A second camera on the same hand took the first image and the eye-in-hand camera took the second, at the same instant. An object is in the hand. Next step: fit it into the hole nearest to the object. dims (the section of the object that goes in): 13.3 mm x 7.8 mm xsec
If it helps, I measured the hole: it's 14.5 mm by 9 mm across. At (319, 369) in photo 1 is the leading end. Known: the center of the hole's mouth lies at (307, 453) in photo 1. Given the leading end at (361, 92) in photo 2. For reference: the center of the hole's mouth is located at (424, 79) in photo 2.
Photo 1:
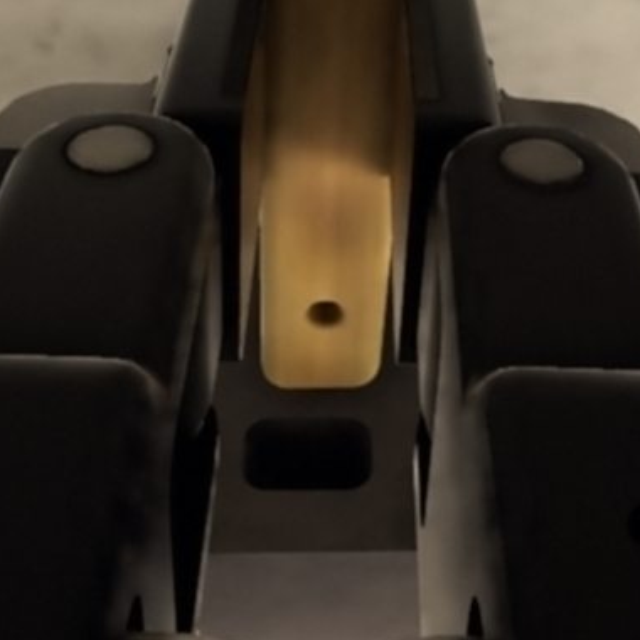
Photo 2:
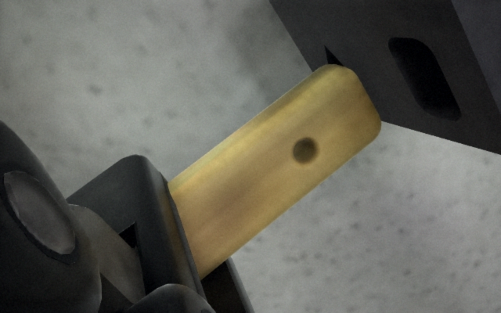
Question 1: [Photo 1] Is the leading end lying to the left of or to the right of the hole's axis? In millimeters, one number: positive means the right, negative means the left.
1.3
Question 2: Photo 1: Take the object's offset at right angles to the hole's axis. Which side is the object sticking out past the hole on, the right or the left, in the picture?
right
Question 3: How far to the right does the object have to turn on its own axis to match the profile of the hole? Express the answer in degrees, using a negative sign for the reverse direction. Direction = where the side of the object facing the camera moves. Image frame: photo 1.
-2.2
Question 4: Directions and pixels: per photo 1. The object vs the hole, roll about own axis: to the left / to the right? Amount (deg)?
right, 2.2 degrees
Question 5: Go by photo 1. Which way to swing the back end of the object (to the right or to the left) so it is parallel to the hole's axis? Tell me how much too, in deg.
left, 1.3 degrees
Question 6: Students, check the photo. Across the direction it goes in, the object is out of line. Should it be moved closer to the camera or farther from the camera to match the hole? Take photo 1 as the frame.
Closer
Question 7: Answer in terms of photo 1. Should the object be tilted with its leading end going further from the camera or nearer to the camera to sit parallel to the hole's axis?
further
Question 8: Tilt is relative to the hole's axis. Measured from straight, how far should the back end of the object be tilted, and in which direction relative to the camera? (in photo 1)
5.9°, toward the camera
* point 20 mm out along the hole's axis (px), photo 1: (307, 345)
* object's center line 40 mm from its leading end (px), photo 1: (332, 80)
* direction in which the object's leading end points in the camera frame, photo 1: [-0.06, 0.82, 0.57]
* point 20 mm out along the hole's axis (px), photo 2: (323, 173)
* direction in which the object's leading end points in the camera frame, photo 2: [0.79, -0.61, 0.10]
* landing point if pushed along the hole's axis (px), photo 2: (388, 68)
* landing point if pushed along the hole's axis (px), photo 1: (319, 399)
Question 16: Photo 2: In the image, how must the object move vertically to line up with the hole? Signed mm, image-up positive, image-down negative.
-4.7 mm
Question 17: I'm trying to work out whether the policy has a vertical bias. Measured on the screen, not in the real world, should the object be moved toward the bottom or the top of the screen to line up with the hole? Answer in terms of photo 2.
Bottom
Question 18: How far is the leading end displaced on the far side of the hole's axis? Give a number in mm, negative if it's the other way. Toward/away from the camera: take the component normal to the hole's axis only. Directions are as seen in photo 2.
5.3
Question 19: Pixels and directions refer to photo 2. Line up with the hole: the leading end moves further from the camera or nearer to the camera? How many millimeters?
nearer, 5.3 mm
